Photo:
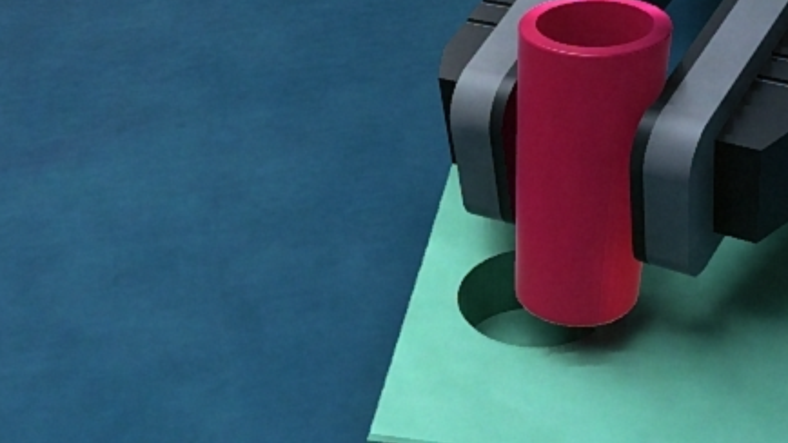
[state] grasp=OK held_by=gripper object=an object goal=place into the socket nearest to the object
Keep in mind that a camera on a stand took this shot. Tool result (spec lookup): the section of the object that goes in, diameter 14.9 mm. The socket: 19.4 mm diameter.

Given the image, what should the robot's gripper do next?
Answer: Swing the object's back end 6° closer to the camera, pivoting on its leading end. Shift the object 5.0 mm left and 4.9 mm farther from the camera. Then guide it straight in.
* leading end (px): [575, 296]
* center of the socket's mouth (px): [534, 296]
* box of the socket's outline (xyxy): [457, 248, 613, 347]
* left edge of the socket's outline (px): [457, 294]
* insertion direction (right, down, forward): [0.14, 0.74, 0.65]
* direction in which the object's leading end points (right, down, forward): [0.10, 0.81, 0.57]
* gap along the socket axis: 4.4 mm
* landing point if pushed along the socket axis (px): [574, 323]
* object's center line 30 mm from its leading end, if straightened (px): [585, 85]
